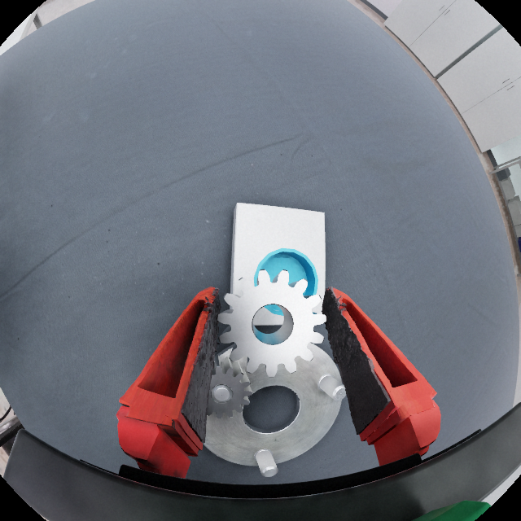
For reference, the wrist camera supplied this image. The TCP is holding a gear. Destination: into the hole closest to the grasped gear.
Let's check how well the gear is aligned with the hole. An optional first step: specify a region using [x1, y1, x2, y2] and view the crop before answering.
[160, 240, 390, 470]
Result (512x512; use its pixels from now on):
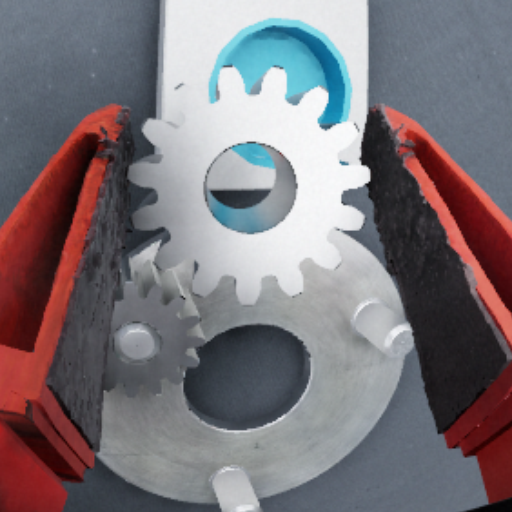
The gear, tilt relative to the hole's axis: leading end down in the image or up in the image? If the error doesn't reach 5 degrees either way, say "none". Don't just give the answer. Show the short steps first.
Leading end at (240,174)
20 mm back along its center line: (248,184)
If it were straight, that would be at (268,190)
The difference has a component of 6.3 px up in the image
At about 5.47 px/mm, that's 6.3 / 5.47 = 1.2 mm
Its back end leans asin(1.2 / 20) = 3° that way, so its leading end points down in the image
So: none
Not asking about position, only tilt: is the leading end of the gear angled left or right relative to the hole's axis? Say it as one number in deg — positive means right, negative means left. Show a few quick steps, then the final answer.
Leading end at (240,174)
20 mm back along its center line: (248,184)
If it were straight, that would be at (268,190)
The difference has a component of 19.4 px left
At about 5.41 px/mm, that's 19.4 / 5.41 = 3.6 mm
Its back end leans asin(3.6 / 20) = 10° that way, so its leading end points right
So: 10
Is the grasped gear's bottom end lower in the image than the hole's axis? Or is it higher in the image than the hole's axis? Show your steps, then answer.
Leading end at (240,174), hole at (283,93)
Gap along the axis ≈ 53.3 mm
Pushed straight in, it lands at (198,149)
Its miss has a component of 54.9 px down in the image
Scale that way ≈ 3.11 px/mm
Offset = 54.9 / 3.11 = 17.7 mm
So: Lower
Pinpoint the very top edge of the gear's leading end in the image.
(240,76)
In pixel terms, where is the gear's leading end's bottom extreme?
(240,268)
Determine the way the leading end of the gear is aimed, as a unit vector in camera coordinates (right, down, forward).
[-0.04, 0.15, 0.99]
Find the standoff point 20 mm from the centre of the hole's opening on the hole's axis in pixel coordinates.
(306,93)
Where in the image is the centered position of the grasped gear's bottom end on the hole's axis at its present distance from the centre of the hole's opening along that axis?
(358,91)
